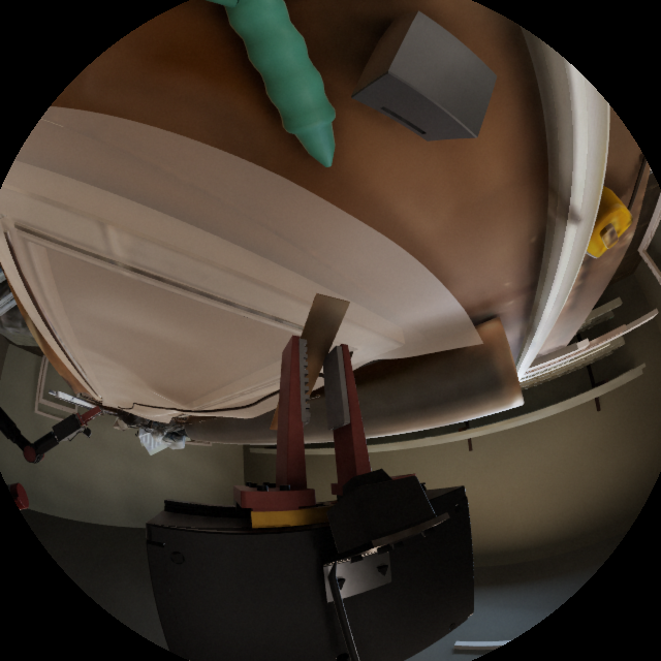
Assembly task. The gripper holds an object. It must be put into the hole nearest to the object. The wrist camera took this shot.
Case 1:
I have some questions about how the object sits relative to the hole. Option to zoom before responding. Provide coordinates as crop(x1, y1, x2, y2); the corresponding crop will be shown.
crop(150, 0, 520, 370)
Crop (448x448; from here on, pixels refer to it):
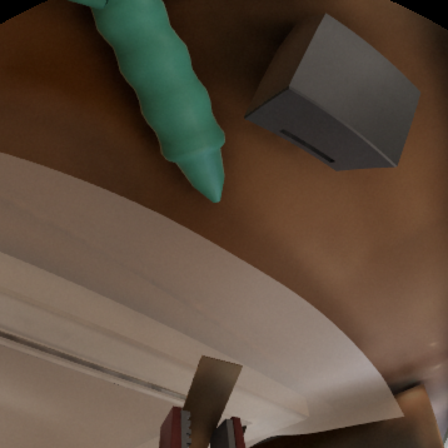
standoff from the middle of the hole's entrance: 83.6 mm
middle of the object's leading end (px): (222, 360)
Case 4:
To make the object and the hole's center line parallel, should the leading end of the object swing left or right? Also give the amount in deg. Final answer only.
0°
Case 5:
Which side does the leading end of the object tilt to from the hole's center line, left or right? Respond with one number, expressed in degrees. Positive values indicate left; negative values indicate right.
0
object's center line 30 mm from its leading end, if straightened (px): (199, 420)
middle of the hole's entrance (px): (308, 146)
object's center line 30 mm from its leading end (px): (199, 421)
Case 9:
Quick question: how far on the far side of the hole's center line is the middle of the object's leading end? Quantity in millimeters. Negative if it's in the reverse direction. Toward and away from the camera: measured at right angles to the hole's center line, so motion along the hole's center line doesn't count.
19.7
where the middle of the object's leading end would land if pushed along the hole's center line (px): (301, 165)
